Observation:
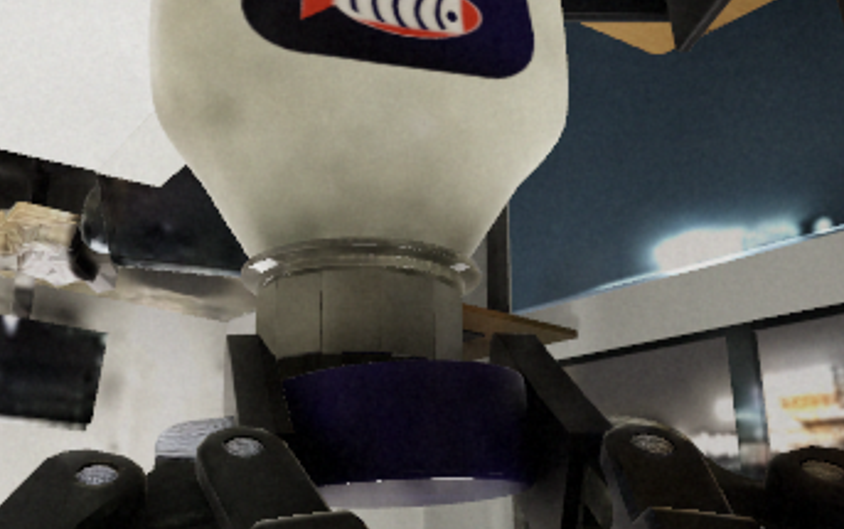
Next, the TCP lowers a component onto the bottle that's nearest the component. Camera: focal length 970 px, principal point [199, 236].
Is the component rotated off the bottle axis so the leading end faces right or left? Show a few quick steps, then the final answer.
Leading end at [391, 387]
10 mm back along its center line: [396, 450]
If it were straight, that would be at [391, 450]
The difference has a component of 5.3 px right
At about 6.48 px/mm, that's 5.3 / 6.48 = 0.8 mm
Its rear end leans asin(0.8 / 10) = 5° that way, so its leading end points left
So: Left

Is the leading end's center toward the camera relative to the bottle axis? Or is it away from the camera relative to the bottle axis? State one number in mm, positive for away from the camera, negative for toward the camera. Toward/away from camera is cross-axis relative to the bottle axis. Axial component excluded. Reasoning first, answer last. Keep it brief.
Leading end at [391, 387], bottle at [358, 374]
Gap along the axis ≈ 3.2 mm
Pushed straight on, it lands at [391, 368]
Its miss has a component of 7.5 px toward the camera
Scale that way ≈ 1.23 px/mm
Offset = 7.5 / 1.23 = 6.1 mm
So: -6.1

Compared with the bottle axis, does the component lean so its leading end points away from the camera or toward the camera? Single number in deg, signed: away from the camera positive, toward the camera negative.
1
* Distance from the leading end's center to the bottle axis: 8.1 mm
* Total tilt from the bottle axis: 5°
